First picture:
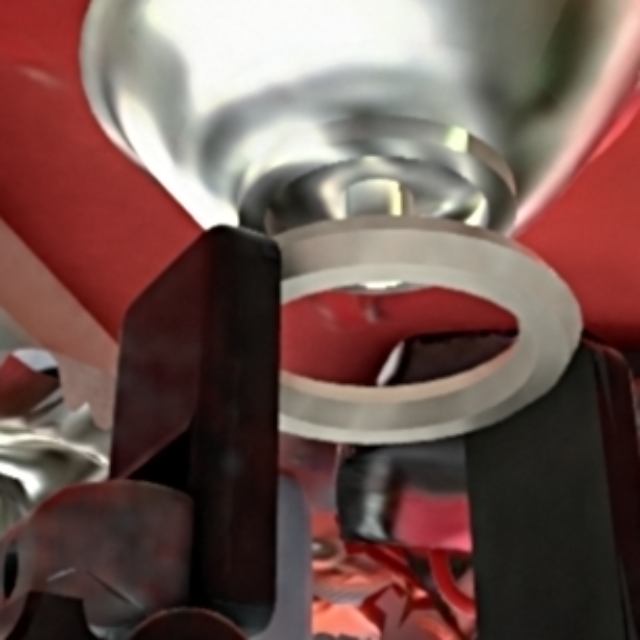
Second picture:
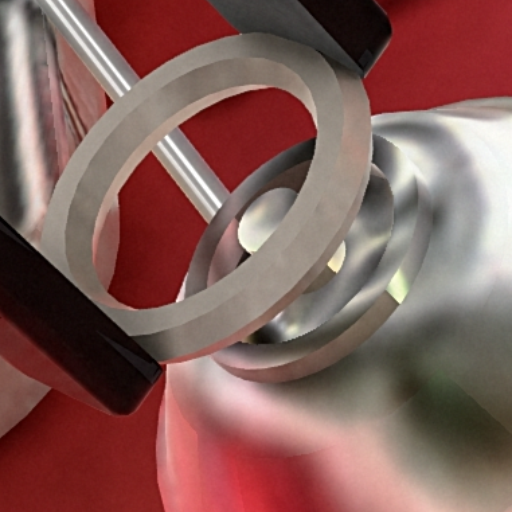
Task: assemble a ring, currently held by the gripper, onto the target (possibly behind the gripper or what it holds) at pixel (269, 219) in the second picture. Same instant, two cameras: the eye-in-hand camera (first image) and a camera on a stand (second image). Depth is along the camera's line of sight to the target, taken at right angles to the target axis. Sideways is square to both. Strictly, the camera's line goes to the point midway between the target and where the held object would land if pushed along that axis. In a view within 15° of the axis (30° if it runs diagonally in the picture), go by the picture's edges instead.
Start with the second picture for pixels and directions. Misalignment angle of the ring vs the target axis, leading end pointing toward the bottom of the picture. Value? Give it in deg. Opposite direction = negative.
1.2

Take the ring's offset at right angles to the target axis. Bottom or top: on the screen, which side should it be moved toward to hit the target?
top

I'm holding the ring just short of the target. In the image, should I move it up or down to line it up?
up

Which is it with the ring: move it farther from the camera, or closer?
Move it closer to the camera, 2 mm.
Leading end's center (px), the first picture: x=382, y=317
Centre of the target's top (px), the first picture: x=378, y=267
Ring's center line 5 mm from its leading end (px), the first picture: x=384, y=358
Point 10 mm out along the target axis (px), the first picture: x=382, y=351
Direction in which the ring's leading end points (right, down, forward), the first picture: [-0.01, -0.84, 0.55]
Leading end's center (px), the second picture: x=218, y=211
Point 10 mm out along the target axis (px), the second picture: x=215, y=167
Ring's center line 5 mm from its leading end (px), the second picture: x=192, y=184
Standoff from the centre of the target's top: 4 mm
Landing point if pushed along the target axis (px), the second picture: x=239, y=230
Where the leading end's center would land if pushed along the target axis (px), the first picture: x=381, y=286
